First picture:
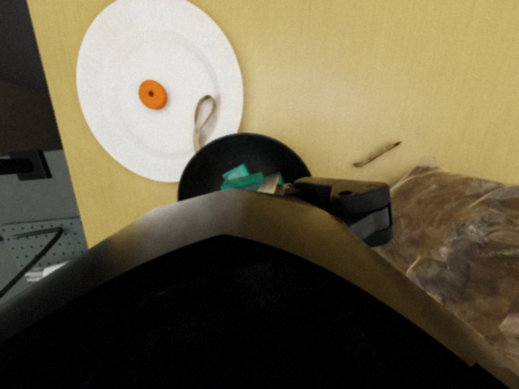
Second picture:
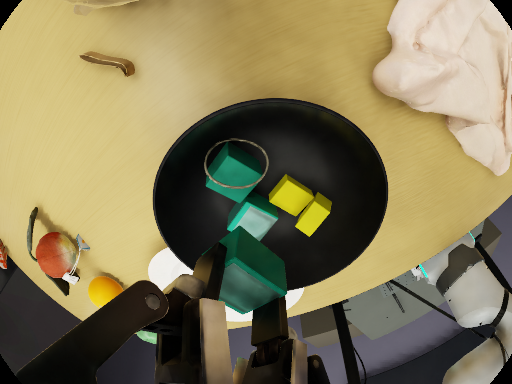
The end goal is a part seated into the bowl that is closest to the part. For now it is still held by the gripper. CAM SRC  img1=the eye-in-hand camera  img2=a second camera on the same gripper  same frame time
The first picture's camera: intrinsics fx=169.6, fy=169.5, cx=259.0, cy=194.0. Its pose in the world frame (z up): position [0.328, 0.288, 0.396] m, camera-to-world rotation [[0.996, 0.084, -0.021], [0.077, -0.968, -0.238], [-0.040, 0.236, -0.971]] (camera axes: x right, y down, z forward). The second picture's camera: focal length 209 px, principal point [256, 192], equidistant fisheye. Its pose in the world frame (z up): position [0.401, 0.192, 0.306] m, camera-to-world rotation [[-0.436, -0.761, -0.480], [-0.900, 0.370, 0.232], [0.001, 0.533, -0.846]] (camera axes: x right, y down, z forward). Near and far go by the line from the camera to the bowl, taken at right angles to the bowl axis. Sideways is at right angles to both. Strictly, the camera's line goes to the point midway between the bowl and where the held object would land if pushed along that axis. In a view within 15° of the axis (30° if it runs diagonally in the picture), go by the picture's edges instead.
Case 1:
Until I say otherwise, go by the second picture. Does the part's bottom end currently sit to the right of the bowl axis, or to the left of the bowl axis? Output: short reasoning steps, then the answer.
Leading end at [242, 258], bowl at [274, 230]
Gap along the axis ≈ 18.6 mm
Pushed straight in, it lands at [244, 238]
Its miss has a component of 30.4 px to the left
Scale that way ≈ 1.44 px/mm
Offset = 30.4 / 1.44 = 21.1 mm
Answer: Left

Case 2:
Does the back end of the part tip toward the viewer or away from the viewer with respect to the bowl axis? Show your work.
Leading end at [242, 258]
20 mm back along its center line: [240, 282]
If it were straight, that would be at [241, 284]
The difference has a component of 1.9 px toward the viewer
At about 0.92 px/mm, that's 1.9 / 0.92 = 2.1 mm
Its back end leans asin(2.1 / 20) = 6° that way, so its leading end points away from the viewer
Answer: Toward

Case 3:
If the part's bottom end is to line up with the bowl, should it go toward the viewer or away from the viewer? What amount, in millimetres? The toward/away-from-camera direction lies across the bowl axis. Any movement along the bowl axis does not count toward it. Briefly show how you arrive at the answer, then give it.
The second picture: leading end at [242, 258], bowl at [274, 230]
The first picture: leading end at [247, 192], bowl at [246, 206]
Let g be the gap along the axis, d the offset away from the second picture's camera, and s the offset to the right in the second picture
s ≈ -21.0 mm
In the second picture it looks 16.4 mm out along the axis: 0.68 g + 0.73 d + 0.08 s = 16.4
In the first picture it looks -4.4 mm across the axis (right is positive): -0.99 d - 0.14 s = -4.4
Solving: g = 18.6 mm, d = 7.4 mm
Answer: Toward, 7.4 mm

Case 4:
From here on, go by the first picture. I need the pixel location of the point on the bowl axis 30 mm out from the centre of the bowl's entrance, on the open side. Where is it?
[242, 215]

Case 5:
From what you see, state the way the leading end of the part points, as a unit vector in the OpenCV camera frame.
[-0.06, -0.26, 0.96]

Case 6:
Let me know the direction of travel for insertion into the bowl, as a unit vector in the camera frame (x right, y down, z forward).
[0.04, -0.24, 0.97]

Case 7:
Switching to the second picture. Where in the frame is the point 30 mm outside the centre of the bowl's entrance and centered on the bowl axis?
[277, 264]

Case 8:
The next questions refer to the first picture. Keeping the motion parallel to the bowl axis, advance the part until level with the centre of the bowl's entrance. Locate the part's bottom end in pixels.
[248, 189]
